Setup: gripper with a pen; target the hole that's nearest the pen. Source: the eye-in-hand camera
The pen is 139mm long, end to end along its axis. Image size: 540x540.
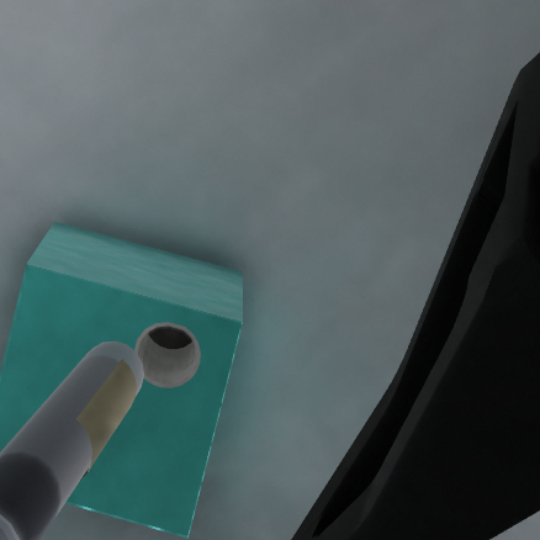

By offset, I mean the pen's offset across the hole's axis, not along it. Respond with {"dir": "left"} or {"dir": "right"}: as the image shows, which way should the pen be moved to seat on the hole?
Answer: {"dir": "right"}
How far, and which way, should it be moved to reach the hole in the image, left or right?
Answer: 5.9 mm right
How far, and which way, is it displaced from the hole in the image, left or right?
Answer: 5.9 mm left
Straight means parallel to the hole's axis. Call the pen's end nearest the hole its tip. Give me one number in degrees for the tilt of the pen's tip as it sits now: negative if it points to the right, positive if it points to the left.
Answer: -6°
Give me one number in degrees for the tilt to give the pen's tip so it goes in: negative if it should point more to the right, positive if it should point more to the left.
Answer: +6°
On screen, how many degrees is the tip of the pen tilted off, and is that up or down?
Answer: 2°, down
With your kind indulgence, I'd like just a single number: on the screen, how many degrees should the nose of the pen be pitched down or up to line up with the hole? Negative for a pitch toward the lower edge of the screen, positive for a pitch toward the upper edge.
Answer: +2°
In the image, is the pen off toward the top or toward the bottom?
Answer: Top
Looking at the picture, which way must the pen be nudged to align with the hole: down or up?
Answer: Down
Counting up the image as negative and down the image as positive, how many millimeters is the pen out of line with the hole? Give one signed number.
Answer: -8.6 mm
